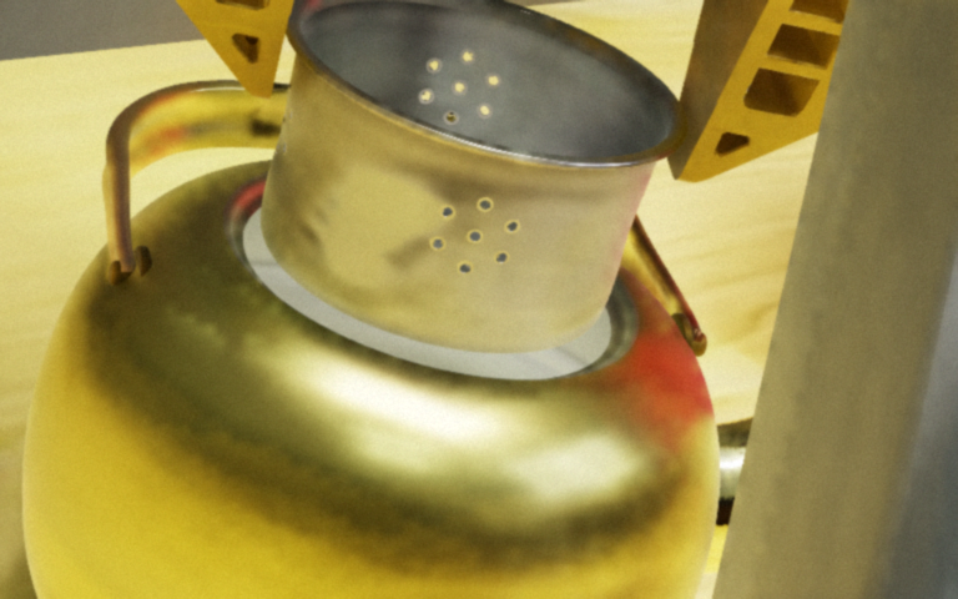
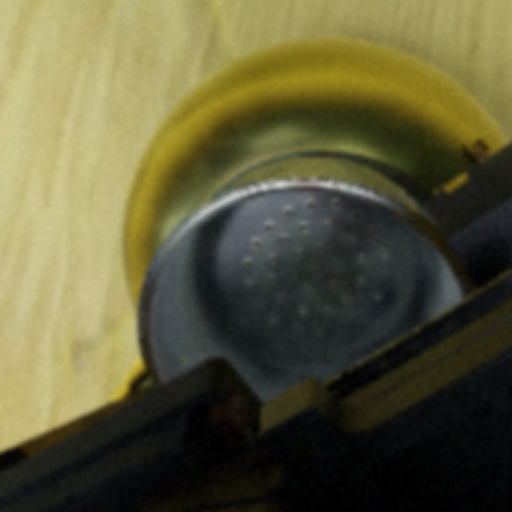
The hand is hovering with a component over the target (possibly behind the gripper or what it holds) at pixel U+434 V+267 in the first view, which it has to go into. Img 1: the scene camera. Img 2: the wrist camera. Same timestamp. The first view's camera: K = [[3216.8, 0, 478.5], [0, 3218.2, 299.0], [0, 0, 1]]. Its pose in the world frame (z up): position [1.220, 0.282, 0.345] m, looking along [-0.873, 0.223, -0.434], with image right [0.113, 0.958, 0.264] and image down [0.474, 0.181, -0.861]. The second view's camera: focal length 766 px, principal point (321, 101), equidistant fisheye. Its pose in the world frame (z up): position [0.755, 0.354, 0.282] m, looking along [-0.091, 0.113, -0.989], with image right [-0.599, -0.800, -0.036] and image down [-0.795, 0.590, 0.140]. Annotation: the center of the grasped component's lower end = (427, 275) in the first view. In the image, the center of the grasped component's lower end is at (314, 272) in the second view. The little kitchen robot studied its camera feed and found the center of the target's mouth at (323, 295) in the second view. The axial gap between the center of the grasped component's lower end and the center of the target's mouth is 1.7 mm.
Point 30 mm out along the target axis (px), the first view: (477, 124)
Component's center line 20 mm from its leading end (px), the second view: (311, 301)
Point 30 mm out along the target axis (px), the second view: (319, 343)
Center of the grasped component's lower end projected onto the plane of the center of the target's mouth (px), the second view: (315, 269)
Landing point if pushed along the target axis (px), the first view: (425, 283)
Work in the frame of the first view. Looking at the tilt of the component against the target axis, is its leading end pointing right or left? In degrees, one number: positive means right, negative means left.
0
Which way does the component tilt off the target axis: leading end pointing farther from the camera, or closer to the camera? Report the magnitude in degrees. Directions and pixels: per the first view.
0°
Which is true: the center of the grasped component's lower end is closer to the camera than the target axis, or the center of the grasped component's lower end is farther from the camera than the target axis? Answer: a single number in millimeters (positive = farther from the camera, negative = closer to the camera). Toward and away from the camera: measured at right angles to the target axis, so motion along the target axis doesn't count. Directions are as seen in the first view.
-8
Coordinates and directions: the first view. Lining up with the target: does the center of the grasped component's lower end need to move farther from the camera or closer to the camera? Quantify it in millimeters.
8 mm farther
